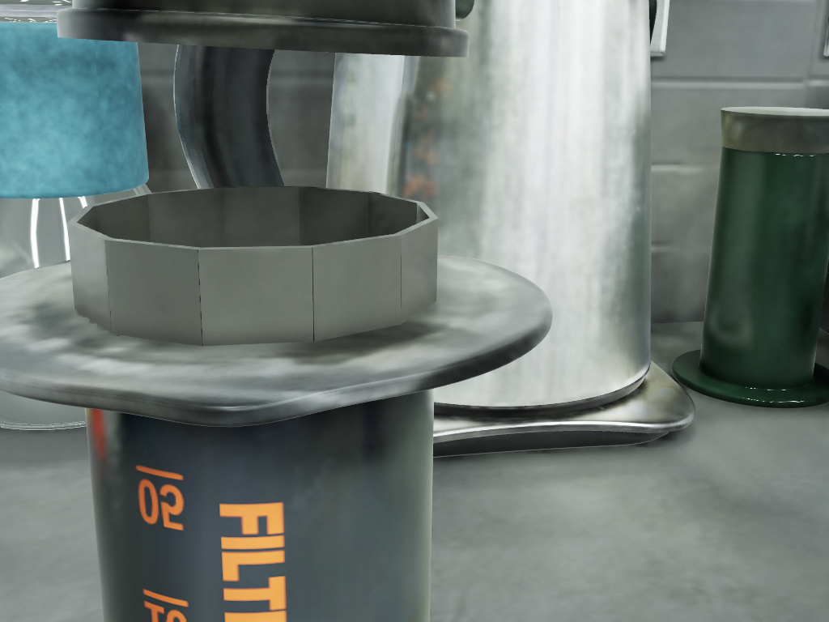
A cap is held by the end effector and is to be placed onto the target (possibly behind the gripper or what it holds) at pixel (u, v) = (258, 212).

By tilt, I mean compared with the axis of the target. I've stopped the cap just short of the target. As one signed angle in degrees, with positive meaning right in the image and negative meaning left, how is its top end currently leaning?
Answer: 2°
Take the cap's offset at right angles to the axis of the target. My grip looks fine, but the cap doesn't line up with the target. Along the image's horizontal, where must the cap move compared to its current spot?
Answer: To the left of it.
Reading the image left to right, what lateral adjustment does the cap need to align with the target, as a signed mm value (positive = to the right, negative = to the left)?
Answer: -2.9 mm
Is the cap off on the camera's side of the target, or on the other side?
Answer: the other side
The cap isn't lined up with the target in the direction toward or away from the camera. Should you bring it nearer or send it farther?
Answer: Nearer
